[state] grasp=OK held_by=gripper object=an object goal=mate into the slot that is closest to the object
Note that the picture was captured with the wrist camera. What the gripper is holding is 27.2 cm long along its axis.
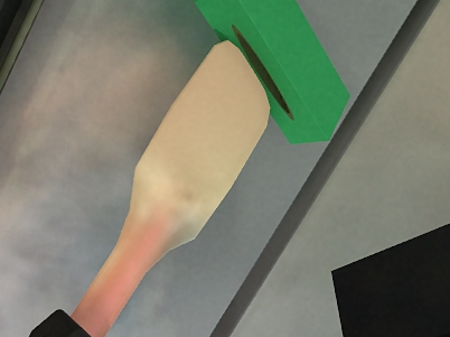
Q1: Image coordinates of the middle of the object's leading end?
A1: (252, 71)

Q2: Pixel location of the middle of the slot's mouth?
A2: (264, 75)

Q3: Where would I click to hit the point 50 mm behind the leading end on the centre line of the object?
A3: (204, 145)

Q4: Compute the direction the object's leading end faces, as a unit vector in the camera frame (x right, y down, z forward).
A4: [0.52, -0.73, 0.45]

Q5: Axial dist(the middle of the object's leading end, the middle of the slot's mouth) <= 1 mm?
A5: yes

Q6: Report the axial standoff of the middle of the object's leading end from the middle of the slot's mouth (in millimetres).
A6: 0.5 mm

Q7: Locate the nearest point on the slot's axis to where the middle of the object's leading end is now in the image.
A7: (264, 75)

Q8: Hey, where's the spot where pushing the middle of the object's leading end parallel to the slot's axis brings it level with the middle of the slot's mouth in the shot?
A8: (252, 70)

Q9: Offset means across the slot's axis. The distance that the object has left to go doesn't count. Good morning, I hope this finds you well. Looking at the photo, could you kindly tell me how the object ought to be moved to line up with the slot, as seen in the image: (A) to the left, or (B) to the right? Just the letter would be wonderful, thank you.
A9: B

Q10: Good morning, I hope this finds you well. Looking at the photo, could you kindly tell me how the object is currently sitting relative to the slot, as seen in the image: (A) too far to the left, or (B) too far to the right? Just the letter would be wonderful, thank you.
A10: A

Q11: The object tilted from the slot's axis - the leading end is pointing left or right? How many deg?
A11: right, 1 deg

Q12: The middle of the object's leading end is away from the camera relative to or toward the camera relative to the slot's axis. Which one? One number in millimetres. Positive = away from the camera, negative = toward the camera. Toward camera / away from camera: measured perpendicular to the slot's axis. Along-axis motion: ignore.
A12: 1.0

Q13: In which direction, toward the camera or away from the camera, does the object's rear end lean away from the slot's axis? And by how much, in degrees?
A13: toward, 1 deg
